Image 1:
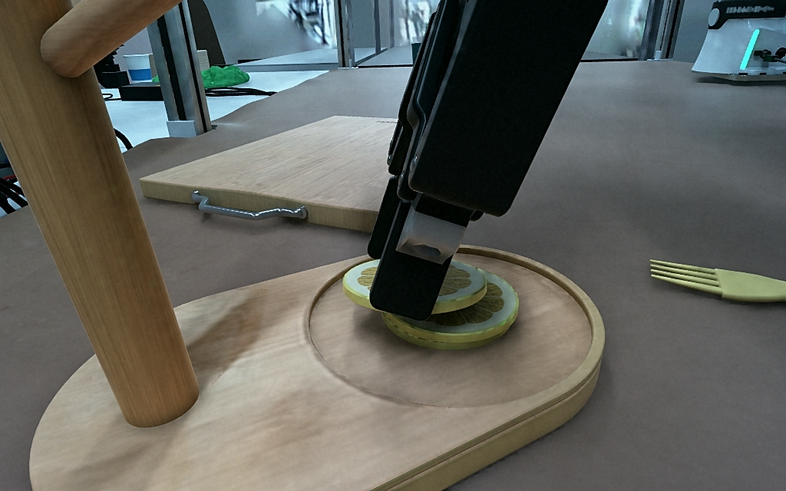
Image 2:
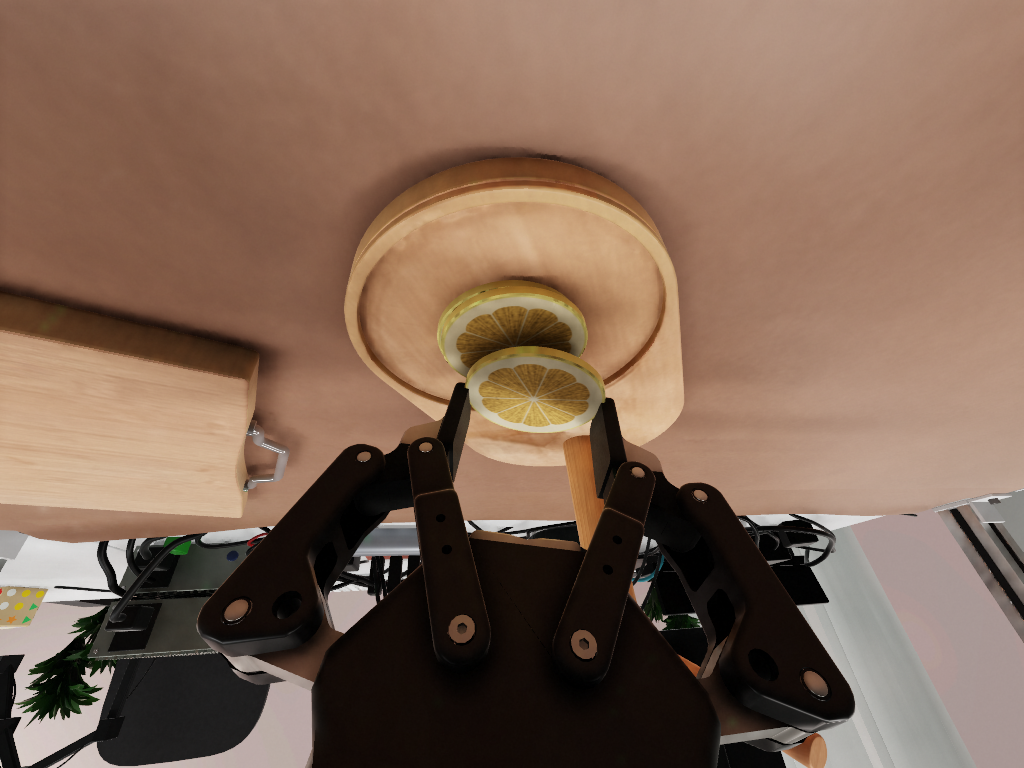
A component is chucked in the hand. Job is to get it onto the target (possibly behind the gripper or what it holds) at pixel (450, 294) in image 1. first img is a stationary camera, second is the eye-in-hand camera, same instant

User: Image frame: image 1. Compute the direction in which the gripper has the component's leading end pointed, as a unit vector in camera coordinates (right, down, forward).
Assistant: [0.01, 0.97, 0.26]
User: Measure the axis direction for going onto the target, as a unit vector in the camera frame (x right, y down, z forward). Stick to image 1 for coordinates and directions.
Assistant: [0.03, 0.90, 0.42]
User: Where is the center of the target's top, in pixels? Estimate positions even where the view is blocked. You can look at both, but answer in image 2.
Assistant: (515, 348)
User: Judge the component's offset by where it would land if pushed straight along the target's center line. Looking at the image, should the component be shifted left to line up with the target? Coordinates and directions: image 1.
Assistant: No
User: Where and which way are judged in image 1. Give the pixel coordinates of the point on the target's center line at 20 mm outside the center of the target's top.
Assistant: (451, 253)
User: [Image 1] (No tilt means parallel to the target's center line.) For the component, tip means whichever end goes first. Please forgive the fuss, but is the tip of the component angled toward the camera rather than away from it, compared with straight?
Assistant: Yes
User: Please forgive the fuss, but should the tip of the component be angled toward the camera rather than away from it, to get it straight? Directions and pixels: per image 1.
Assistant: No
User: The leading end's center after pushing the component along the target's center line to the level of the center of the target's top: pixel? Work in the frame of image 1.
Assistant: (414, 307)
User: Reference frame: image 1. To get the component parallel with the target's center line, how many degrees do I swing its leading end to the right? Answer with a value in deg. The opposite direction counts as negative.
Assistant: 0
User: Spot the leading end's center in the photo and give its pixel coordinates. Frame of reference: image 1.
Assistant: (414, 286)
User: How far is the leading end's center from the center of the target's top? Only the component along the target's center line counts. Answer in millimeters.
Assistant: 10 mm
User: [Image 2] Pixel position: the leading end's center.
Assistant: (534, 391)
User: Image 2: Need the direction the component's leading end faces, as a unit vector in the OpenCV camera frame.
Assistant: [0.10, -0.81, 0.58]
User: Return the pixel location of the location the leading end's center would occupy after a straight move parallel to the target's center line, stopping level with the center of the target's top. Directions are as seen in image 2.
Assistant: (532, 371)
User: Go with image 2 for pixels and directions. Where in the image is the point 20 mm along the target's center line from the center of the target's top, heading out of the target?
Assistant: (518, 390)
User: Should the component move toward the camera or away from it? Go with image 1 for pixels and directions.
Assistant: away
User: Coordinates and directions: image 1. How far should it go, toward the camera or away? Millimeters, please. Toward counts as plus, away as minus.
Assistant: -11 mm
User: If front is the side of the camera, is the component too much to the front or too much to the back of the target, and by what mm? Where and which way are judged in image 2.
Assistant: Too much to the back, 17 mm.
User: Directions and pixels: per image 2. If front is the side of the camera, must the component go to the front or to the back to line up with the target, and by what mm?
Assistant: To the front, 17 mm.
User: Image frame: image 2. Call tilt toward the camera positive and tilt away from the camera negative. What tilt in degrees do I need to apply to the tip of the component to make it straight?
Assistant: +3°
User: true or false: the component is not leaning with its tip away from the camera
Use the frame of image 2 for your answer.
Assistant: false
